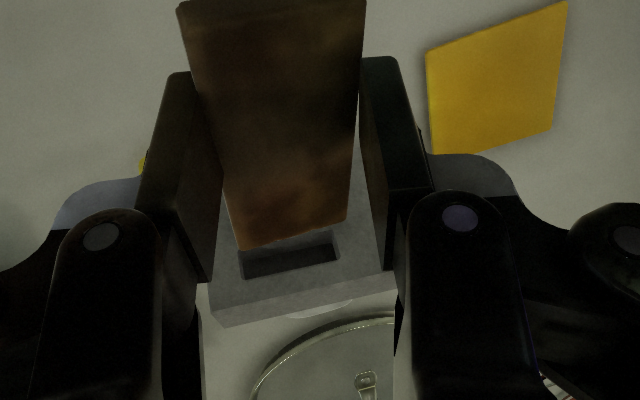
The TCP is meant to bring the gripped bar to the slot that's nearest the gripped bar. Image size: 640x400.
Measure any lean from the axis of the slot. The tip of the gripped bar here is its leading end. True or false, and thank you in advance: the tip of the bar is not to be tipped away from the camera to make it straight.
False
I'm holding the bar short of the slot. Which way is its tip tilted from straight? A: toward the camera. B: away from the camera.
A
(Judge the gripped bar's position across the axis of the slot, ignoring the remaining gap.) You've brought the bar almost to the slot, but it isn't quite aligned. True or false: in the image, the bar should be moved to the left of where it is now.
True
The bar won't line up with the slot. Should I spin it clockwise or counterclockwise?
Spin it 6.8° clockwise.
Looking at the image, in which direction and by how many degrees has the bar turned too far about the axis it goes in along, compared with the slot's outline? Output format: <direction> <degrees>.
counterclockwise 6.8
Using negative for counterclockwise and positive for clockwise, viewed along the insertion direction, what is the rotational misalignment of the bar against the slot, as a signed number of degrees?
-6.8°
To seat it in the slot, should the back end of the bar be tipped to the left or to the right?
left
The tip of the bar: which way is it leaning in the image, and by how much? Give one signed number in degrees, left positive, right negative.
1.5°
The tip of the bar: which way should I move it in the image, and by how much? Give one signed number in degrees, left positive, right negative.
-1.5°
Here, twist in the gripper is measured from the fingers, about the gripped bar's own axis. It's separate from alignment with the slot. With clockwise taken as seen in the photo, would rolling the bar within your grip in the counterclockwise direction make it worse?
Yes
